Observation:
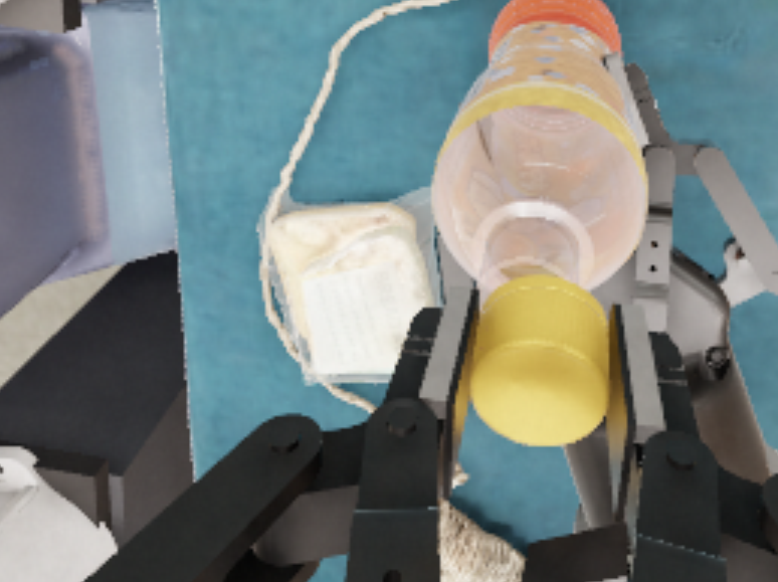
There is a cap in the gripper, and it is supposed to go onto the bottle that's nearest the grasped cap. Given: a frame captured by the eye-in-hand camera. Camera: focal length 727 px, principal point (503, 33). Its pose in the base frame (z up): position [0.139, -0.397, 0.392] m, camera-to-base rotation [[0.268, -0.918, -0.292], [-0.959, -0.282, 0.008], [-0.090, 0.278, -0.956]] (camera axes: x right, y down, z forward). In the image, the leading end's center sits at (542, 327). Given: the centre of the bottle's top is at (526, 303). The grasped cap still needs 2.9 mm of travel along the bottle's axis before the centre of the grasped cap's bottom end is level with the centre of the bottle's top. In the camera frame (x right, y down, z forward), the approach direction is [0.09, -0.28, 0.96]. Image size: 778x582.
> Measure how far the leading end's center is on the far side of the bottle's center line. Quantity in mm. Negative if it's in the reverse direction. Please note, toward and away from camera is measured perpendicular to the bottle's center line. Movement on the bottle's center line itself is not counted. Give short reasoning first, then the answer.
Leading end at (542, 327), bottle at (526, 303)
Gap along the axis ≈ 2.9 mm
Pushed straight on, it lands at (543, 319)
Its miss has a component of 14.2 px farther from the camera
Scale that way ≈ 3.55 px/mm
Offset = 14.2 / 3.55 = 4.0 mm
Answer: 4.0

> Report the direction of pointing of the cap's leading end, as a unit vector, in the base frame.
[0.09, 0.02, -1.00]

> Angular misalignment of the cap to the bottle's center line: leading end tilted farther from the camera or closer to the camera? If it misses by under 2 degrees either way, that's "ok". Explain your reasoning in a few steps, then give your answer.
Leading end at (542, 327)
20 mm back along its center line: (538, 397)
If it were straight, that would be at (539, 391)
The difference has a component of 6.9 px farther from the camera
At about 3.89 px/mm, that's 6.9 / 3.89 = 1.8 mm
Its tail end leans asin(1.8 / 20) = 5° that way, so its leading end points closer to the camera
Answer: closer

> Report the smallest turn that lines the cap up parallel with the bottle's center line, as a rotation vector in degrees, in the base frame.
[-1, 5, 0]

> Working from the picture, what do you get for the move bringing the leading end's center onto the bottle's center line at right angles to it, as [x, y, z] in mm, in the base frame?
[3.0, 5.0, 0.0]

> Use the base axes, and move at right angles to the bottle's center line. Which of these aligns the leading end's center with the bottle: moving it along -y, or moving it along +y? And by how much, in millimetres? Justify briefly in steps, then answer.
Move right ≈ -4.2 mm, along [0.22, -0.98, 0.00]
Move farther from the camera ≈ -4.0 mm, along [-0.98, -0.22, 0.00]
y: -4.2 × -0.98 + -4.0 × -0.22 = 5.0 mm
Answer: +y, 5.0 mm
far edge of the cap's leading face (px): (538, 376)
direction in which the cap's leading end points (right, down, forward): [0.10, -0.36, 0.93]
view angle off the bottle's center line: 37 degrees
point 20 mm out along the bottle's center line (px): (521, 363)
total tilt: 5 degrees
